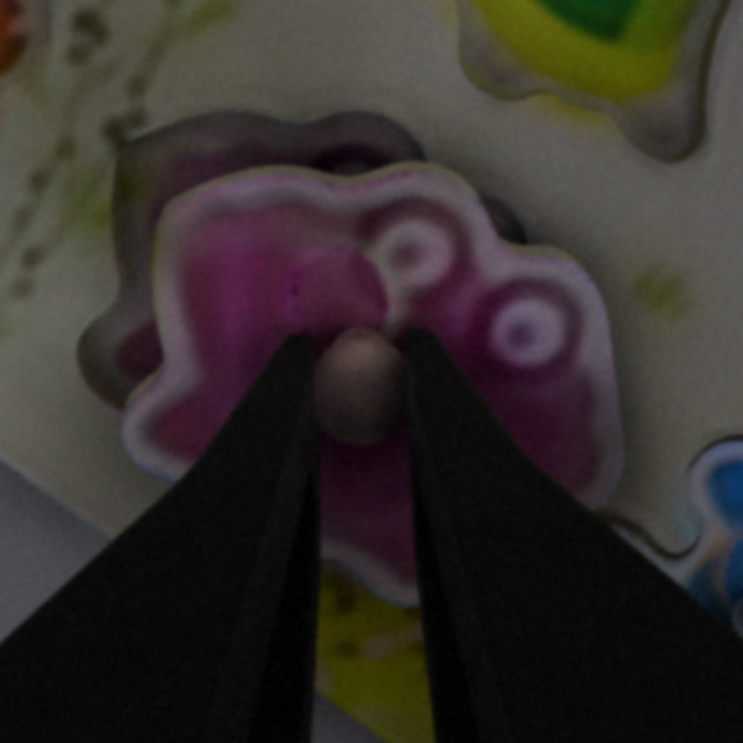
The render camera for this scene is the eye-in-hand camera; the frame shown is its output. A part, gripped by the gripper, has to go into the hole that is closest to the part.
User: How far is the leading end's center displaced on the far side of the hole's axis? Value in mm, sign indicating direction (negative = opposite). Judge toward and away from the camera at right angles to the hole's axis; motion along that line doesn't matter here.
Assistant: 4.3
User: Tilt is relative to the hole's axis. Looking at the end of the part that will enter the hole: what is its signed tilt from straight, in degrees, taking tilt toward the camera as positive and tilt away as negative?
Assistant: 5°
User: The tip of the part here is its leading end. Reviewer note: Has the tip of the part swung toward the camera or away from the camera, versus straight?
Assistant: The tip has swung 5° toward the camera.
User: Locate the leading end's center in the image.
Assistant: (376, 367)
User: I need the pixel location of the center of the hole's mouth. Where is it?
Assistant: (321, 313)
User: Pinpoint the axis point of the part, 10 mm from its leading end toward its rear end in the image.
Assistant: (380, 409)
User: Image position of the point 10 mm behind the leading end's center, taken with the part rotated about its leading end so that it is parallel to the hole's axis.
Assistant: (378, 402)
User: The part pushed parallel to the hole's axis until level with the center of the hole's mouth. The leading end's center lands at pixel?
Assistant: (375, 344)
